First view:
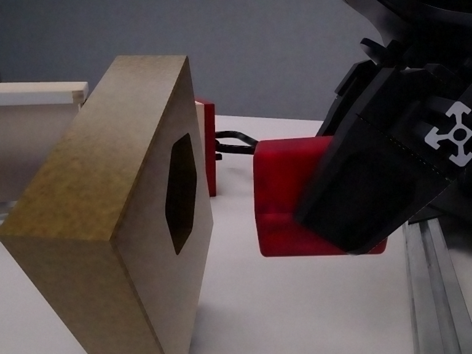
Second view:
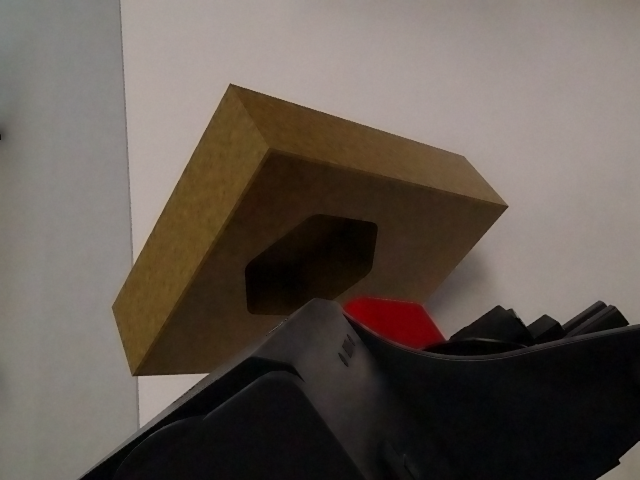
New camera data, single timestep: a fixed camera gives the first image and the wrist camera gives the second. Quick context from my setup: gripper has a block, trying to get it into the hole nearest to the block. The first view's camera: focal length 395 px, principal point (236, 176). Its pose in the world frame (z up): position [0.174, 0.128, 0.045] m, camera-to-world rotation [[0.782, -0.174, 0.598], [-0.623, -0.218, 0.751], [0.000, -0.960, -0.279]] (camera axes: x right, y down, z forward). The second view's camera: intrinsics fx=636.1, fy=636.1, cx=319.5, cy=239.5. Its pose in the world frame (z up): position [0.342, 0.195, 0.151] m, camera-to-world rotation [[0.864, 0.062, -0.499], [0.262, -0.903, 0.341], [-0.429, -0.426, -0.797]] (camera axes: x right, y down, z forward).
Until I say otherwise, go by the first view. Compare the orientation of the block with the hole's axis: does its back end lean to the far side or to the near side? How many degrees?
1° to the near side
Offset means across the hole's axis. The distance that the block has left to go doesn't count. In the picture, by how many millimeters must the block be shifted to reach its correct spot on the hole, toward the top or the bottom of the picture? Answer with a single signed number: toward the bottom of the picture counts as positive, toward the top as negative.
-1 mm
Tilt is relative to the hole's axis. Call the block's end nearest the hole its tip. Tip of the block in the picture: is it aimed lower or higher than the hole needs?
lower
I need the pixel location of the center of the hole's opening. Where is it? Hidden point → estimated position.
(183, 192)
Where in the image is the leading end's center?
(258, 197)
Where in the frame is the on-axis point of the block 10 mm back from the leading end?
(285, 196)
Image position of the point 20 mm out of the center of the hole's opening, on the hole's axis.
(236, 194)
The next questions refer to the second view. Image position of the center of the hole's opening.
(312, 269)
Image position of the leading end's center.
(354, 346)
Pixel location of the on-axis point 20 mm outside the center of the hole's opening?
(342, 321)
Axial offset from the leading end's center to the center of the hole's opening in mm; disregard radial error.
28 mm
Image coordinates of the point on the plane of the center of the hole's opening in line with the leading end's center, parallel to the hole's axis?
(311, 271)
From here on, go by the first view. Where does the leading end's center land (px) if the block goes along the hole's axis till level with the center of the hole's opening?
(183, 194)
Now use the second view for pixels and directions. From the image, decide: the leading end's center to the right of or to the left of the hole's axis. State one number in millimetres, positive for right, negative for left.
0
